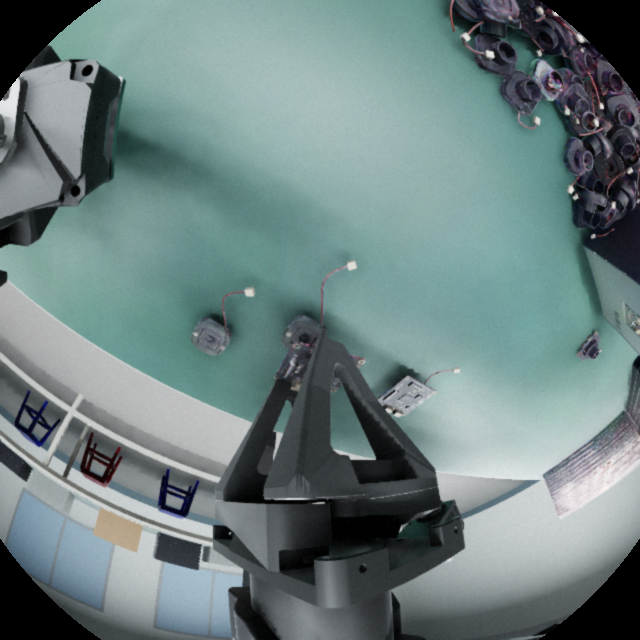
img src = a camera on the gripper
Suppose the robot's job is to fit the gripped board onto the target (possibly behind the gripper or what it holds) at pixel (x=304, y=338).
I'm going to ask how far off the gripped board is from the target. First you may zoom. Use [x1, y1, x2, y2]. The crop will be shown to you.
[260, 290, 390, 420]
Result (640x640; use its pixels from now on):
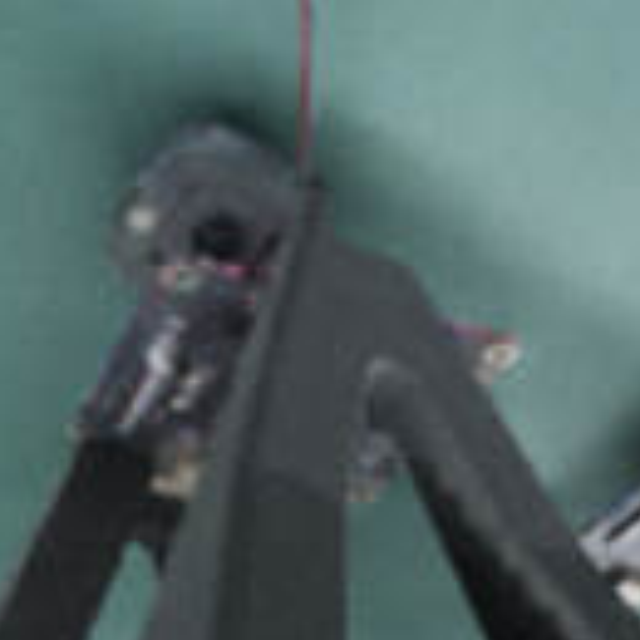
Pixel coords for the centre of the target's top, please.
(217, 240)
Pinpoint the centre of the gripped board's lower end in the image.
(282, 384)
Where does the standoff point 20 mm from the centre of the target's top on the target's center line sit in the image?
(213, 352)
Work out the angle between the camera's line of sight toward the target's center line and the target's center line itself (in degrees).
40°
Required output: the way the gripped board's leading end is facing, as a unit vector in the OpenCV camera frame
[0.02, -0.74, 0.67]
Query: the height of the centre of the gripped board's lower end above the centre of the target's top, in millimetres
27 mm
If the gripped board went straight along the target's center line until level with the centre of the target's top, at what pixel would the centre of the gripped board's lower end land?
(279, 227)
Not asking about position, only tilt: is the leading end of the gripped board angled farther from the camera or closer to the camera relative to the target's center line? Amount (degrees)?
Closer, 12°
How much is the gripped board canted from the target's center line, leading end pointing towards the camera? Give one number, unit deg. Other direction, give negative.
12
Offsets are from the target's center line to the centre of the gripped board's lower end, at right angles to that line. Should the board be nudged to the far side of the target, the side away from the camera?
Yes
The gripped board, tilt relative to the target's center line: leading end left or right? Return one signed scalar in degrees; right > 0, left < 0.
2
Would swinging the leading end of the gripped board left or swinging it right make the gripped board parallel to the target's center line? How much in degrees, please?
Left, 2°
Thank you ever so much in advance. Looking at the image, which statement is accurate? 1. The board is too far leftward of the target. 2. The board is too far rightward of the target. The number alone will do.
2
